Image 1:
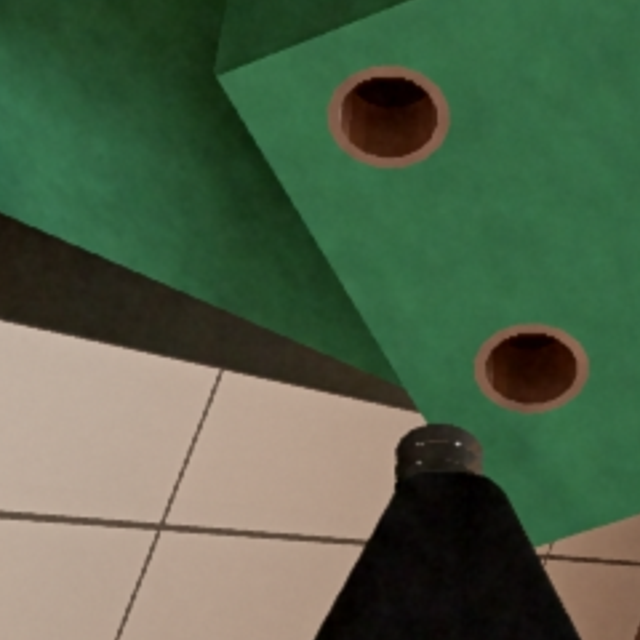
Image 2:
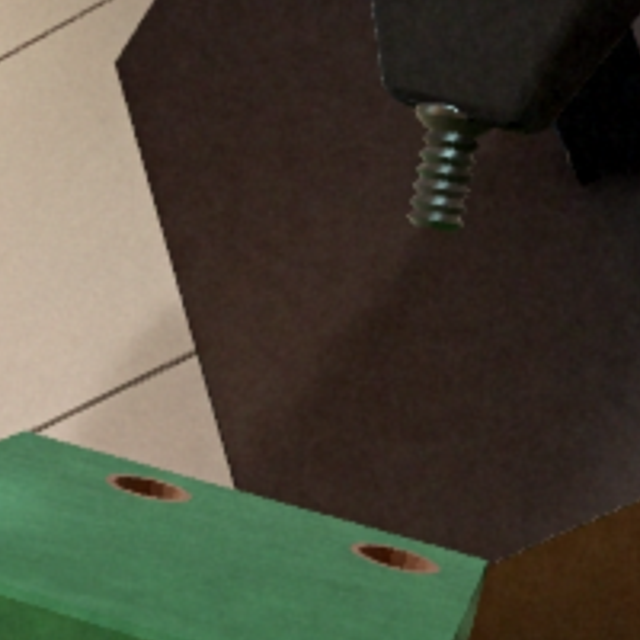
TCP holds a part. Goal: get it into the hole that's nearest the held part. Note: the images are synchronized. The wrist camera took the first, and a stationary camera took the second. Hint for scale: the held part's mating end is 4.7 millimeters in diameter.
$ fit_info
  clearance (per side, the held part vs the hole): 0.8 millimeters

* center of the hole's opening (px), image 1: [388, 117]
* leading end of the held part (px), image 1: [439, 446]
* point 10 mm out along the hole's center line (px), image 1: [383, 208]
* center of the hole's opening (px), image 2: [395, 557]
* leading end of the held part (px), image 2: [434, 228]
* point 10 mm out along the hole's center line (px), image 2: [423, 448]
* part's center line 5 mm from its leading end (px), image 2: [446, 168]
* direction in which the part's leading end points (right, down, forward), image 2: [-0.17, 0.97, 0.16]
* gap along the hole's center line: 28.6 mm
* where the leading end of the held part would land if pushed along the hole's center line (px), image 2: [352, 552]
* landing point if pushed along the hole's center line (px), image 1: [443, 145]
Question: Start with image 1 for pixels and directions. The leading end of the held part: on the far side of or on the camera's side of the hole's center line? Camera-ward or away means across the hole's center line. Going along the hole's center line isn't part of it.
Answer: far side
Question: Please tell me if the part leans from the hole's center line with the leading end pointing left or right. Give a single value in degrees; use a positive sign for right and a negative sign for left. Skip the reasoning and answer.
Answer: 0
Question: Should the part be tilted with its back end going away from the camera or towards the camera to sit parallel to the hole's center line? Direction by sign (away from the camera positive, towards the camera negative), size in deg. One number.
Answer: -4
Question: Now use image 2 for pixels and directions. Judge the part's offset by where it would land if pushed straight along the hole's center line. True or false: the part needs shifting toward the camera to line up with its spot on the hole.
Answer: False
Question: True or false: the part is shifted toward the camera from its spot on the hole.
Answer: True
